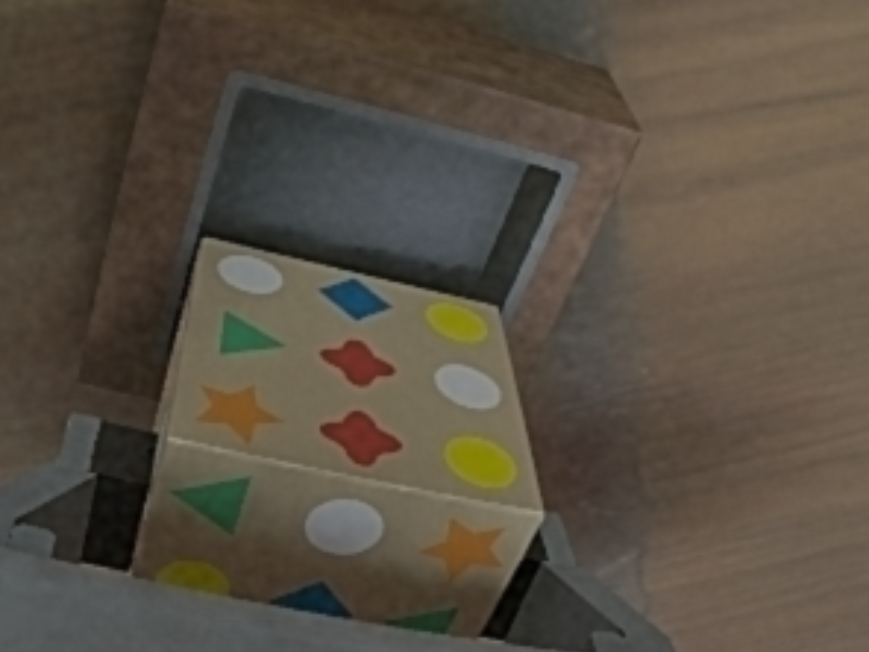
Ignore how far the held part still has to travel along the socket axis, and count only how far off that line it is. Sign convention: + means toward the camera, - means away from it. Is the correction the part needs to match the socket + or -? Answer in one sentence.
The correction is +.
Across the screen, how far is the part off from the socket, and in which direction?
8.3 mm to the left
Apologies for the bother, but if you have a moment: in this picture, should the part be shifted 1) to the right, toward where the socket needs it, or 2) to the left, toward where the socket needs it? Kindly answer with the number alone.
1
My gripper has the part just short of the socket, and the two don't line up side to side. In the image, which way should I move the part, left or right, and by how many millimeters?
Right, 8.3 mm
